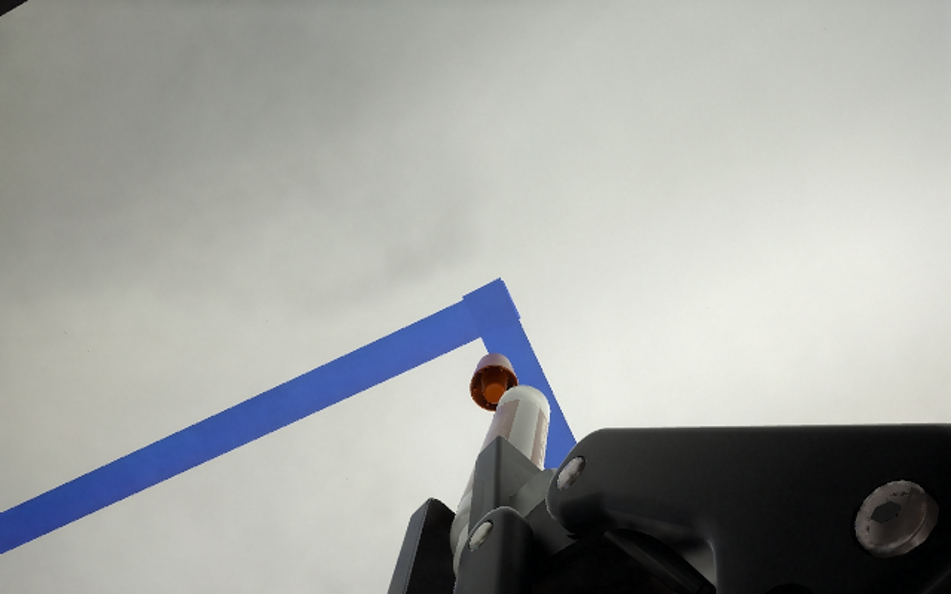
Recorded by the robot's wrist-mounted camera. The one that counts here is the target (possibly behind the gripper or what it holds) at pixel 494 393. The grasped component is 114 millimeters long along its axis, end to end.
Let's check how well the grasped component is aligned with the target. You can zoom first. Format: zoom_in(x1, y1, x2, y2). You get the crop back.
zoom_in(450, 320, 600, 470)
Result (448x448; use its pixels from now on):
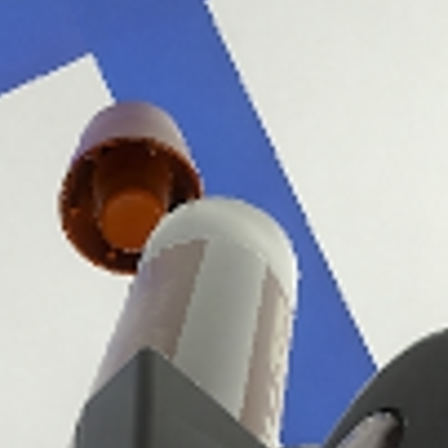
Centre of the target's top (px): [132, 221]
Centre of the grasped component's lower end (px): [219, 272]
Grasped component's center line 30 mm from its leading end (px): [197, 361]
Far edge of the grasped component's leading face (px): [223, 347]
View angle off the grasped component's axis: 17°
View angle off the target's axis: 21°
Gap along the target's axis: 24.9 mm
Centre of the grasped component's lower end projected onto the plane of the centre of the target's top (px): [210, 196]
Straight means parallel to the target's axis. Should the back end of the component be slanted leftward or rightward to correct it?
It should be slanted rightward.
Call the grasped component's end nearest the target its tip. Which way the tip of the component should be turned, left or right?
It should be turned to the left.
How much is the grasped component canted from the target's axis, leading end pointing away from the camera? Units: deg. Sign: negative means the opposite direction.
6
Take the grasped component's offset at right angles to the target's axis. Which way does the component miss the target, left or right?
right
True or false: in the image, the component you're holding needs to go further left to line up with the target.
True
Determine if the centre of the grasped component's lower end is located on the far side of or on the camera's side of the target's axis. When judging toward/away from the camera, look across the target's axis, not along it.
Camera's side
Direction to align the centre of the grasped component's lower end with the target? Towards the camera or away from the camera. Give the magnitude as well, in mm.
Away, 2.7 mm
